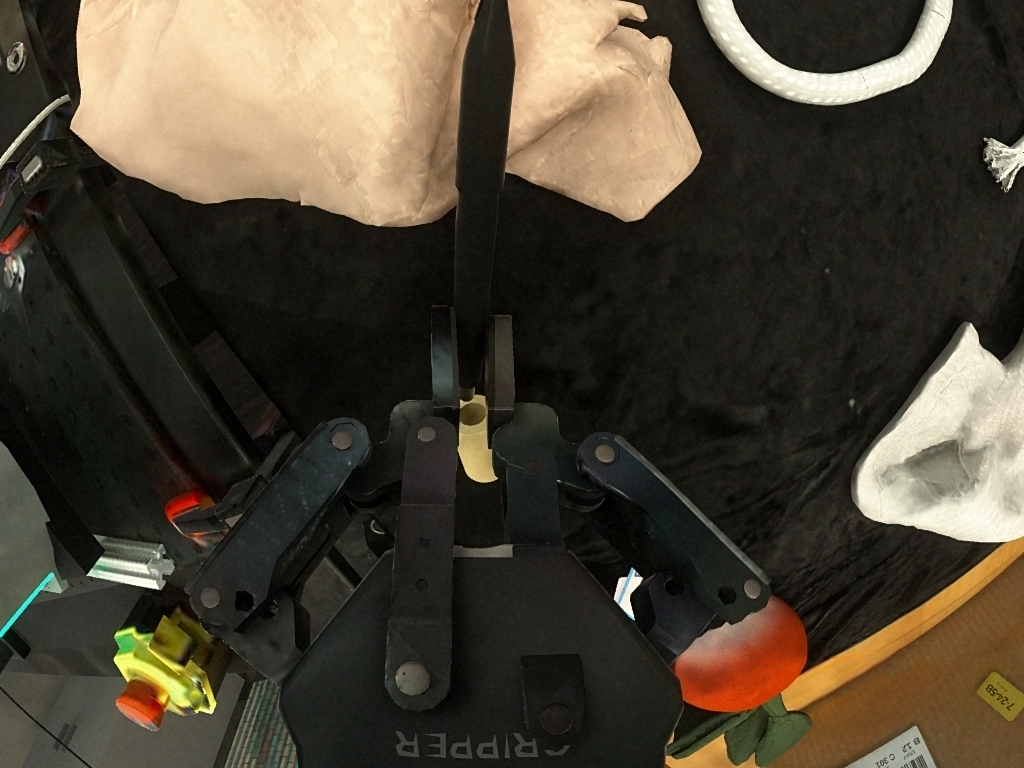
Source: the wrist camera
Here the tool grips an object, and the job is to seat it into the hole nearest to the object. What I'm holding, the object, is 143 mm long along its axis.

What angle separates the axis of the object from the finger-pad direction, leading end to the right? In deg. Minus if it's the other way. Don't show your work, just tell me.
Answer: -1
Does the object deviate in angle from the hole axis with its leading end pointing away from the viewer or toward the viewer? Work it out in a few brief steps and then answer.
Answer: Leading end at (466, 394)
50 mm back along its center line: (470, 308)
If it were straight, that would be at (435, 286)
The difference has a component of 24.7 px toward the viewer
At about 2.01 px/mm, that's 24.7 / 2.01 = 12.3 mm
Its rear end leans asin(12.3 / 50) = 14° that way, so its leading end points away from the viewer
So: away
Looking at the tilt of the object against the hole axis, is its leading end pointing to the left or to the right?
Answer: left
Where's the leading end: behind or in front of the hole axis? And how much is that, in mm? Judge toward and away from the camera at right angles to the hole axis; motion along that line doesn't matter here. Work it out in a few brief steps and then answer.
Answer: Leading end at (466, 394), hole at (472, 414)
Gap along the axis ≈ 12.3 mm
Pushed straight in, it lands at (472, 415)
Its miss has a component of 1.1 px toward the viewer
Scale that way ≈ 1.97 px/mm
Offset = 1.1 / 1.97 = 0.6 mm
So: in front, 0.6 mm
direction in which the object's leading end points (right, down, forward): [-0.10, 0.51, 0.85]
